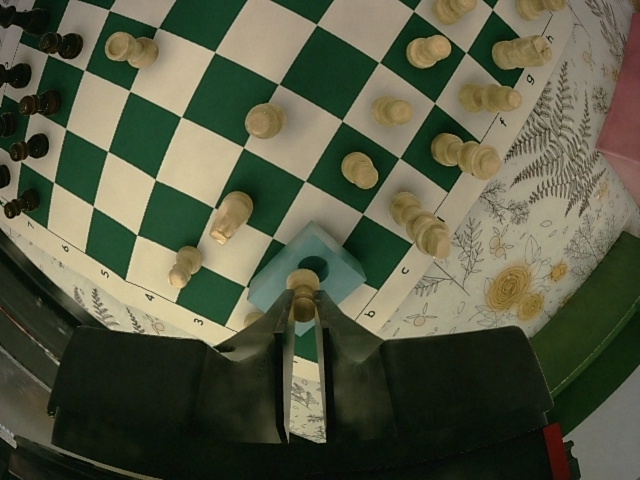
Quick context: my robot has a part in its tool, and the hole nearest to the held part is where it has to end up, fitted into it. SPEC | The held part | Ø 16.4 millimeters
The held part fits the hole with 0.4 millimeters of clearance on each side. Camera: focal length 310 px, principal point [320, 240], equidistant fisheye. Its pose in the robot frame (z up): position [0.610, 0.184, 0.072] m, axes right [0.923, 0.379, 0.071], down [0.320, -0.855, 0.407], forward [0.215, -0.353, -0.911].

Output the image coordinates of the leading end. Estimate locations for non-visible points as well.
[302, 282]

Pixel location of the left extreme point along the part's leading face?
[286, 283]

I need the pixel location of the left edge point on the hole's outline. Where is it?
[296, 271]

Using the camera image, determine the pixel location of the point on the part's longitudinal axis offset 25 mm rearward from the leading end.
[303, 312]

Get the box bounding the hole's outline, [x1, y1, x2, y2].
[296, 255, 329, 284]

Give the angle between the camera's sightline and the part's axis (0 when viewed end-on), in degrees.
31°

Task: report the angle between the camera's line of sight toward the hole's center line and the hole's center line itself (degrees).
30°

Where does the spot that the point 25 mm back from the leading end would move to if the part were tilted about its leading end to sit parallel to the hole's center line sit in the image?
[304, 312]

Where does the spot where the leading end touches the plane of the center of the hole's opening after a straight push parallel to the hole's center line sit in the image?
[302, 275]

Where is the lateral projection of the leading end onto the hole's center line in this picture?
[313, 277]

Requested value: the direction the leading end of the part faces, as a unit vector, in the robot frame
[0.02, -0.01, -1.00]

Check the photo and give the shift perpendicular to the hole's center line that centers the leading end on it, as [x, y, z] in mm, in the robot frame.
[4.0, 4.9, 0.0]

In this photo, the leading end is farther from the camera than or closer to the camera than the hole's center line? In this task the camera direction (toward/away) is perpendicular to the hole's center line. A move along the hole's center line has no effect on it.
farther

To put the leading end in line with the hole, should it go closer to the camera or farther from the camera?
closer

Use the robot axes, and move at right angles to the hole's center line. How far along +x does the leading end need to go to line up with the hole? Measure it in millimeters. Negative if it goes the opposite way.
4.0

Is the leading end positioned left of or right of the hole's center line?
left

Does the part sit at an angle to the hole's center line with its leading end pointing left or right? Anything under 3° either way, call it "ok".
ok
